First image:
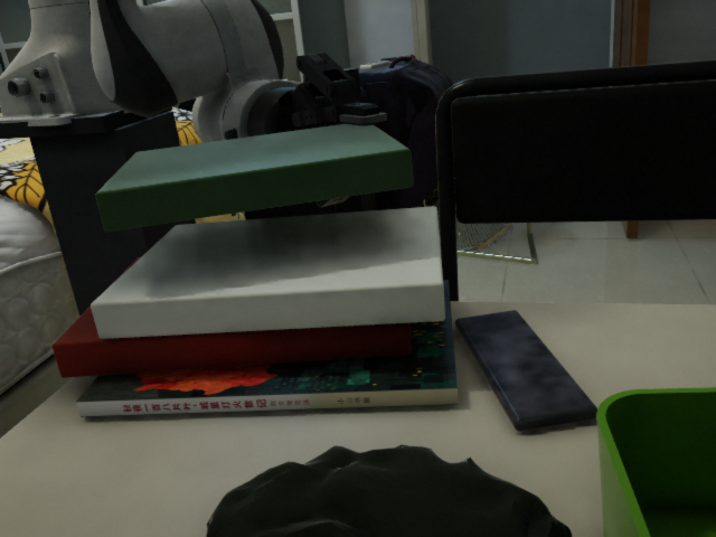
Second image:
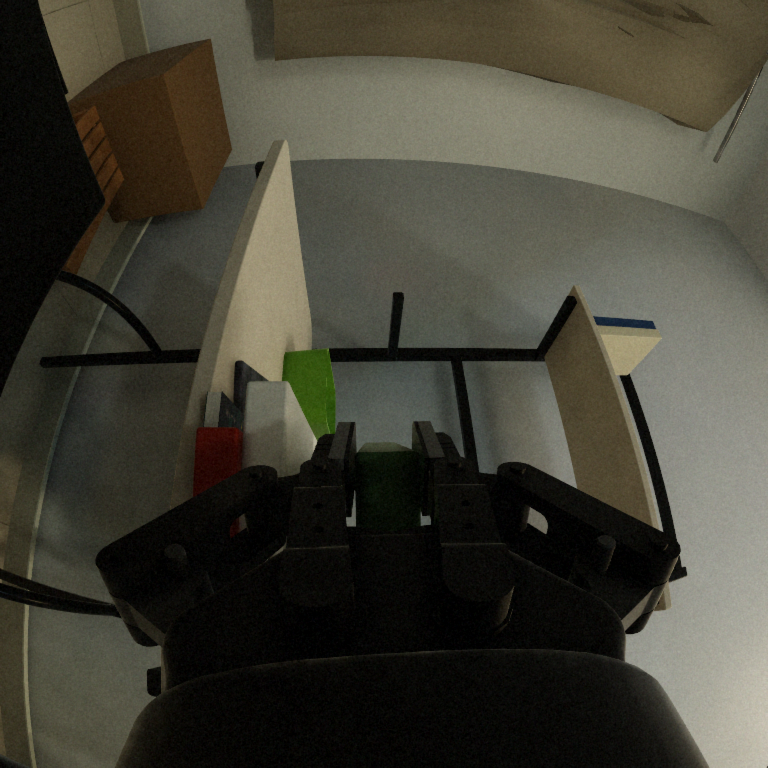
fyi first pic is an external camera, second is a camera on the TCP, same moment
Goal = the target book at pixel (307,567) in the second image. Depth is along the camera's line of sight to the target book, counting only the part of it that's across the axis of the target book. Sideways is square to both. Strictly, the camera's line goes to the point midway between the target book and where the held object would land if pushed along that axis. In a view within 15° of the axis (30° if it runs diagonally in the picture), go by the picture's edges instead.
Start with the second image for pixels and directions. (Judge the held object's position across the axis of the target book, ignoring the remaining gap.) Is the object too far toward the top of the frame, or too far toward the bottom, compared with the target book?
Too far toward the bottom

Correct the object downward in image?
No

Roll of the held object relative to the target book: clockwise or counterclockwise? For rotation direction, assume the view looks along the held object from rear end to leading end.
Counterclockwise

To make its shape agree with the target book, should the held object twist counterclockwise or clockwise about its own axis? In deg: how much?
Clockwise, 14°

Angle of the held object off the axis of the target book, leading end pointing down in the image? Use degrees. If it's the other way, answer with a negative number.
-1

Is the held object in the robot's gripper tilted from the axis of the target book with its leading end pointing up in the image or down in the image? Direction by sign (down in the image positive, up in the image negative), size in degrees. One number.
-1

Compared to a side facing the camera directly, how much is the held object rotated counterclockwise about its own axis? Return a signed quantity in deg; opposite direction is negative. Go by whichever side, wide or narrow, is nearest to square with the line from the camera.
25

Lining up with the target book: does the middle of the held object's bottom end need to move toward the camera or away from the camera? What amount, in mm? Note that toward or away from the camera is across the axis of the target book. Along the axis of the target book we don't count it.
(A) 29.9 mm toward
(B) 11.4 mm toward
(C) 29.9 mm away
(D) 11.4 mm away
C

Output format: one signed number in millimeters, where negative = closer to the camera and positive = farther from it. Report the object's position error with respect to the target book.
-29.9

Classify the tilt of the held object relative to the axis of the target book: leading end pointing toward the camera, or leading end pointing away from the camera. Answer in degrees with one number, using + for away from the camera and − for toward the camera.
1
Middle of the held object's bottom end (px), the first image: (260, 184)
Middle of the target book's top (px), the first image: (284, 248)
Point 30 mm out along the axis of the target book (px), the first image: (278, 204)
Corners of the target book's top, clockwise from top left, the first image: (88, 304), (174, 224), (436, 205), (443, 283)
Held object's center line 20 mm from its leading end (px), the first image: (255, 154)
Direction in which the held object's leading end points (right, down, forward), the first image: [0.11, 0.93, 0.34]
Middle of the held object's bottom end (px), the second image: (364, 603)
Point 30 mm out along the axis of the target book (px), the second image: (354, 568)
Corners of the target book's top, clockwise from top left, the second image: (289, 379), (318, 442), (323, 672), (297, 761)
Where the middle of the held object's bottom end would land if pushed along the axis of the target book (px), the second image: (300, 603)
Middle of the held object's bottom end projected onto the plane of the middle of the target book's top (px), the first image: (268, 233)

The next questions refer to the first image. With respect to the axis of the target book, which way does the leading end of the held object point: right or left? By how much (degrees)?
0°
